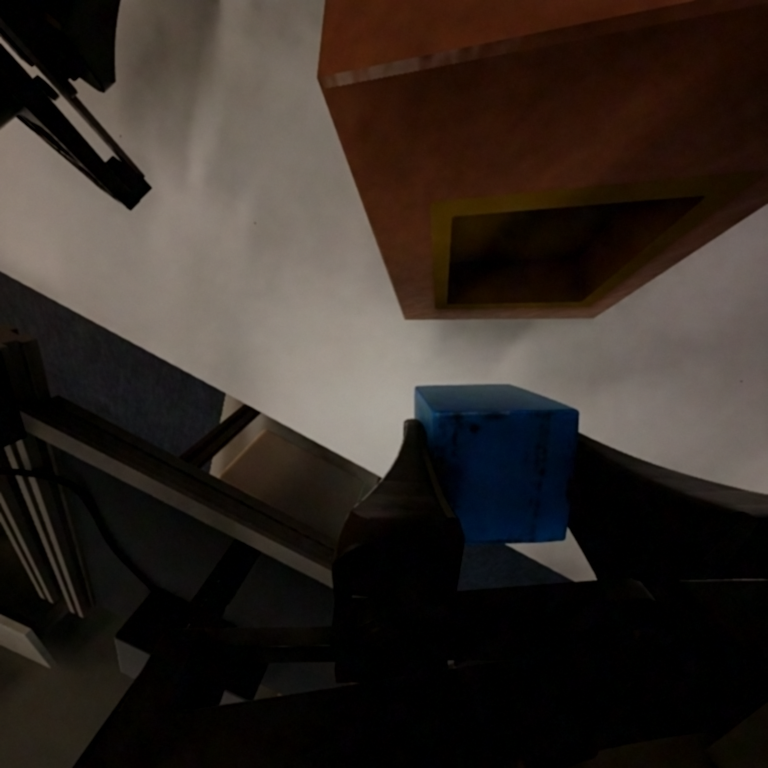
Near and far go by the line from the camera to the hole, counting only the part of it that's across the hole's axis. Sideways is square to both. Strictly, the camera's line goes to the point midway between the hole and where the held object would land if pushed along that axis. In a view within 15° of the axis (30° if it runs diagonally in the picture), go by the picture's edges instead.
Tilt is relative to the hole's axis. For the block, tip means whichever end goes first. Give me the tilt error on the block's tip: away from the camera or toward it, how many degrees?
Toward the camera, 17°
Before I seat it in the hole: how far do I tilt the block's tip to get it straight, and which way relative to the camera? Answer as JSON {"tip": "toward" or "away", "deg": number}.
{"tip": "away", "deg": 17}
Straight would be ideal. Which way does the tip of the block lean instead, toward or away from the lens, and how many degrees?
Toward the lens, 17°
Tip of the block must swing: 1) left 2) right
1
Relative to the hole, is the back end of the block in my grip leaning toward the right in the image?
No
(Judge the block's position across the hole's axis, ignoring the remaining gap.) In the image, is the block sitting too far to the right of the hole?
No
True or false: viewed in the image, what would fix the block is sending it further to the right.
True
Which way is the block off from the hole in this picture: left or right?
left
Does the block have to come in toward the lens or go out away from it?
in
